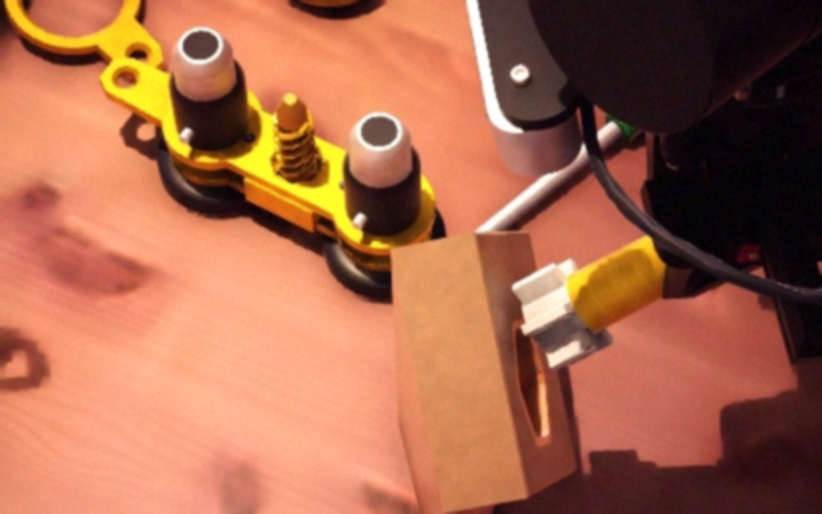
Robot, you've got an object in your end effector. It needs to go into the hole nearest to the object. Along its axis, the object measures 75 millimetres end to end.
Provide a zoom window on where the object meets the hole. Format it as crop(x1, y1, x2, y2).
crop(350, 150, 710, 510)
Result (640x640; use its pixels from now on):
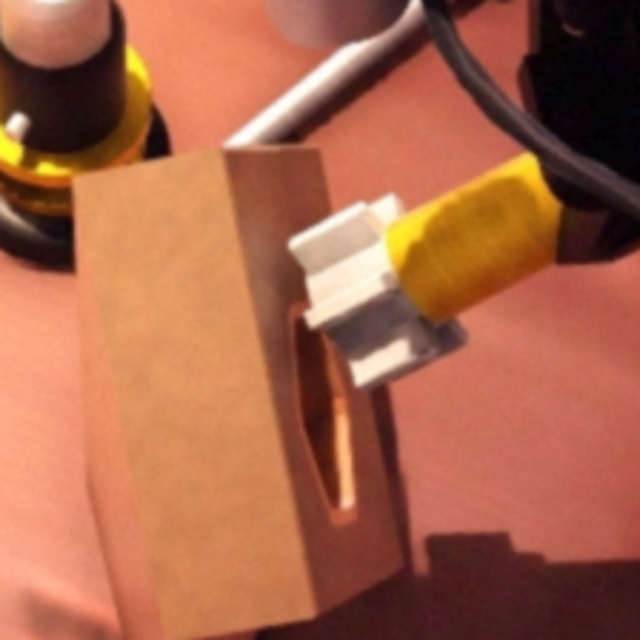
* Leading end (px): (337, 313)
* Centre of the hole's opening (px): (324, 412)
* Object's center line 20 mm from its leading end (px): (428, 266)
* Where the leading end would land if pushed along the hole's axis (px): (297, 321)
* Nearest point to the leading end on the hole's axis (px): (363, 405)
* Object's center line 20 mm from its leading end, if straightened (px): (443, 292)
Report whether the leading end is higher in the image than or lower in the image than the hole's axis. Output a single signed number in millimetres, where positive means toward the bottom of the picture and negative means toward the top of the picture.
-17.4
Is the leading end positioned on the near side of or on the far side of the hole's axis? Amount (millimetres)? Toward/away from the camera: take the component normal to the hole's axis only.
Unclear from this view: probably between 10.0 mm to the near side and 1.0 mm to the far side. I'd look again from closer, or from another side.
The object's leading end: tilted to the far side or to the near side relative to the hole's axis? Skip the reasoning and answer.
Far side
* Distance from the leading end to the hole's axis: 18.9 mm
